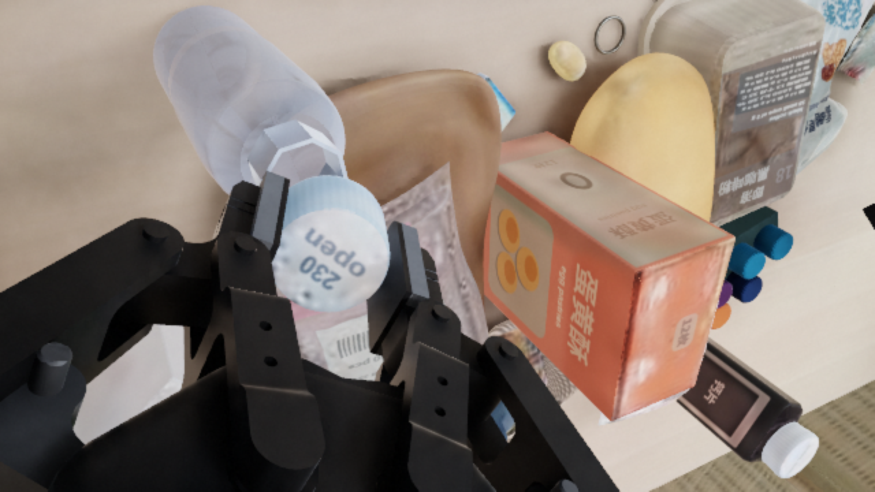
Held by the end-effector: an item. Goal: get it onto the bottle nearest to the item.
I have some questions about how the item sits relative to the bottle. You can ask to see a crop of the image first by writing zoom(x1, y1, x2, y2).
zoom(210, 90, 470, 350)
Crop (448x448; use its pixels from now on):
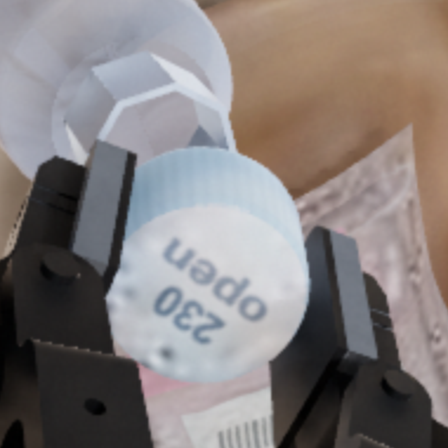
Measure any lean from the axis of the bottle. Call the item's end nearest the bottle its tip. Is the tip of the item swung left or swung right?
It's swung right.
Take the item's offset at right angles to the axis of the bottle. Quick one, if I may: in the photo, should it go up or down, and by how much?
Up, 6.4 mm
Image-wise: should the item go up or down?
Up
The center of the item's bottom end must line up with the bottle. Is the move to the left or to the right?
Right
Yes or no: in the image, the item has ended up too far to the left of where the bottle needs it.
Yes
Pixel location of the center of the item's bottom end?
(201, 237)
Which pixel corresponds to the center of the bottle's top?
(165, 157)
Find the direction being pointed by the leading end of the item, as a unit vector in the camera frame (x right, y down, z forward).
[-0.17, -0.44, 0.88]
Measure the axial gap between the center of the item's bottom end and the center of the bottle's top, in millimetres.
20.6
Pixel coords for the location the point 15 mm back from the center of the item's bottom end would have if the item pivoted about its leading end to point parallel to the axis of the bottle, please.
(232, 277)
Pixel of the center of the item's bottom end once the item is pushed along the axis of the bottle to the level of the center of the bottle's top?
(165, 189)
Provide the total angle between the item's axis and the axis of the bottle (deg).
17
